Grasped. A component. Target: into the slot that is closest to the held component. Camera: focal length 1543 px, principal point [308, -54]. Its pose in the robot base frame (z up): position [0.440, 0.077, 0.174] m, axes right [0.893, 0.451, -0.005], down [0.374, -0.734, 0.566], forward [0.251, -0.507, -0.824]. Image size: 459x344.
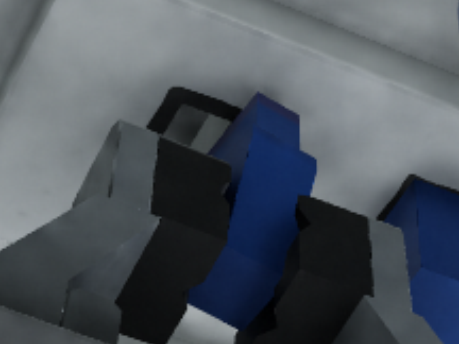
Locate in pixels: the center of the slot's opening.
[177, 161]
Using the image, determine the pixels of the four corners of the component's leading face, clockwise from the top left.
[257, 91], [300, 115], [220, 209], [179, 187]
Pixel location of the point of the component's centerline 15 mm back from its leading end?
[235, 225]
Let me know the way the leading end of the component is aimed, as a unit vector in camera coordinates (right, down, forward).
[-0.01, -0.48, 0.87]
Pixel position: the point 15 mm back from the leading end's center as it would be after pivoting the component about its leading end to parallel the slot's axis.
[233, 234]
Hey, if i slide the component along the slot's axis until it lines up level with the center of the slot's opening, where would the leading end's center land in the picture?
[240, 130]
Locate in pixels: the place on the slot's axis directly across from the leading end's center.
[175, 182]
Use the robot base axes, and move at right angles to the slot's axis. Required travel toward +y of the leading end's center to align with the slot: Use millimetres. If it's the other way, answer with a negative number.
-9
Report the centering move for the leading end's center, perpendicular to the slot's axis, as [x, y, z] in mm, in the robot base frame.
[-5.2, -8.7, 0.0]
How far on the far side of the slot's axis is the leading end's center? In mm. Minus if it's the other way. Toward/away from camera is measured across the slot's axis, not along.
-6
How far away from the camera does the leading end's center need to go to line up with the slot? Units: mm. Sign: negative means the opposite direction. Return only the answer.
6
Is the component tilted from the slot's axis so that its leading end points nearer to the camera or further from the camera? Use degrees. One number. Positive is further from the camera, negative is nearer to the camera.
6
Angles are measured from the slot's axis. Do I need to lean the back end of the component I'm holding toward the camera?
No.
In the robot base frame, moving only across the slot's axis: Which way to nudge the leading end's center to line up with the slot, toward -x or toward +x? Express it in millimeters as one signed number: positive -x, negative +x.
5
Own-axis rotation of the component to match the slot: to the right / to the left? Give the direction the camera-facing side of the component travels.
left
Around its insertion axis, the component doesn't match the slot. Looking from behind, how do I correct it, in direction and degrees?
Counter-clockwise by 8°
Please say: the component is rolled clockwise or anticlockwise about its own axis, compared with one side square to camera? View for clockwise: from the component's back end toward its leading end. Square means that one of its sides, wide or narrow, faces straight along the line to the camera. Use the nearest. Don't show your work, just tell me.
clockwise
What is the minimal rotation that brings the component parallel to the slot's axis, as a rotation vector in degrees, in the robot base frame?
[5, 2, 0]
